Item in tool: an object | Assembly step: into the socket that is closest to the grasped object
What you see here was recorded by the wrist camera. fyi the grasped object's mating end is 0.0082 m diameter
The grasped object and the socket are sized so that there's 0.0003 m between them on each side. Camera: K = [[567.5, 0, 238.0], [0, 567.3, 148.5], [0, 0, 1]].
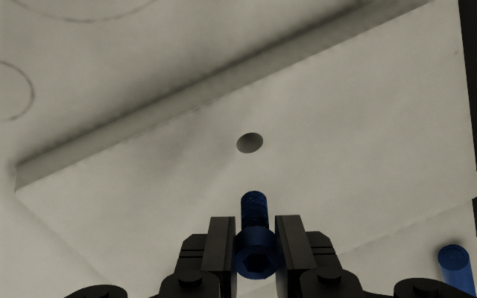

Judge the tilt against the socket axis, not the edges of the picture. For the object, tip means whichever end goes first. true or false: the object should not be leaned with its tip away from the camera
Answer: true

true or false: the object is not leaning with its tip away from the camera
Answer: false

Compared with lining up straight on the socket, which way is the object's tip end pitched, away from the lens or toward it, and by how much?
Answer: Away from the lens, 15°

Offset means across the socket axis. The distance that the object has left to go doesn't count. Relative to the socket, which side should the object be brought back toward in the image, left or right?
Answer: Right

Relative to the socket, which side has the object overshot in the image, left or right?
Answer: Left

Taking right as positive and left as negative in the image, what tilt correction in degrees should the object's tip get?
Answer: -9°

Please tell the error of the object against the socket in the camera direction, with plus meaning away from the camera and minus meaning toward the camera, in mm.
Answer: +4.1 mm
